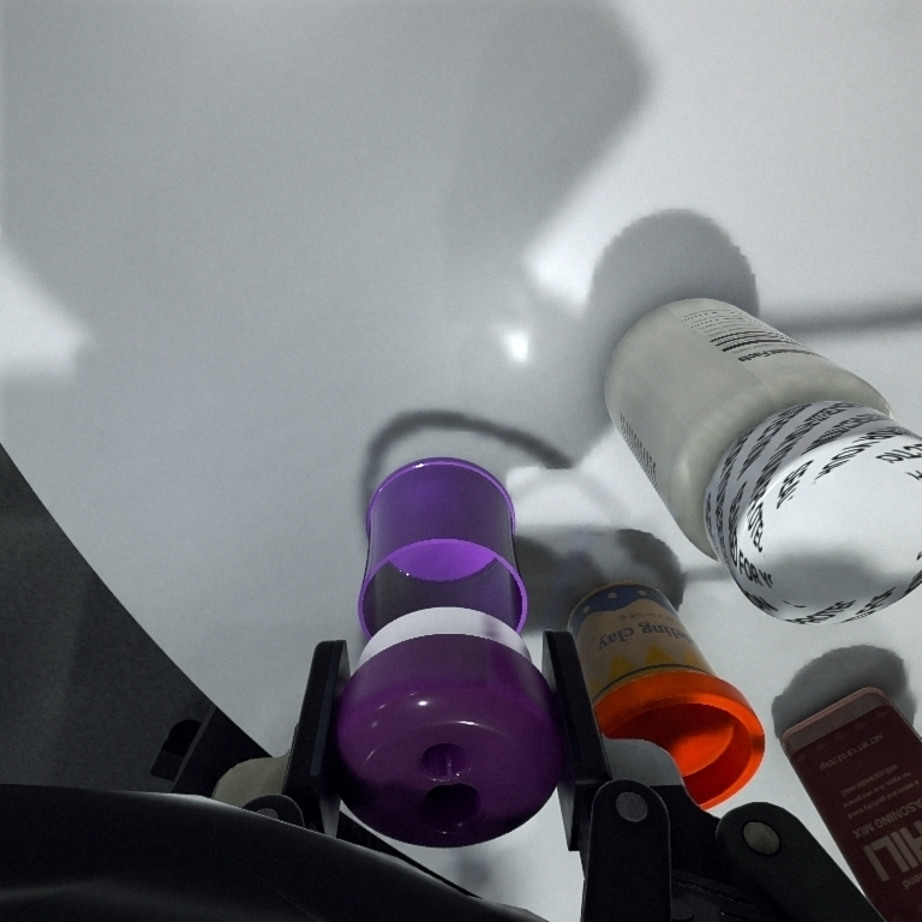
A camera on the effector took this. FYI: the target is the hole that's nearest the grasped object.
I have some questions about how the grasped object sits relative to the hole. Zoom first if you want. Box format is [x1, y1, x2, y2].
[220, 450, 660, 890]
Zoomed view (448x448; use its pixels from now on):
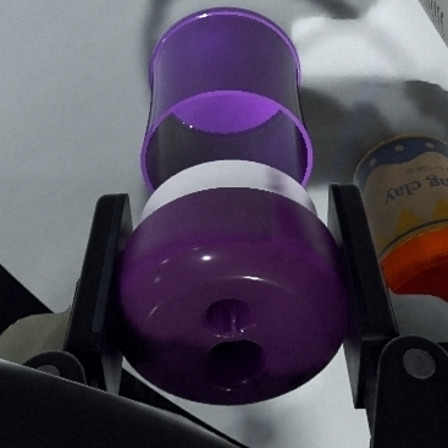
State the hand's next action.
It's lined up and straight, so slide it straight in.
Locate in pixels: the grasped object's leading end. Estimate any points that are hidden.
(229, 232)
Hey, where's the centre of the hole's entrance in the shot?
(227, 162)
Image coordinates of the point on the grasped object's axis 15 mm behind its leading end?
(231, 286)
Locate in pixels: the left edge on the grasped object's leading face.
(139, 235)
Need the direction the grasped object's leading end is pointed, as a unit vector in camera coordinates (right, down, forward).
[-0.04, -0.43, 0.90]
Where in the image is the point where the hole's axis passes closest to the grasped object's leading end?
(228, 230)
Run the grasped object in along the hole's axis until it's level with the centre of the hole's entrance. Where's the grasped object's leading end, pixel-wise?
(228, 164)
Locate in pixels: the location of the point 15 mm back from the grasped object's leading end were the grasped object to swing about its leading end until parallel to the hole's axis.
(231, 288)
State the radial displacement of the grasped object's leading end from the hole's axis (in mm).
1
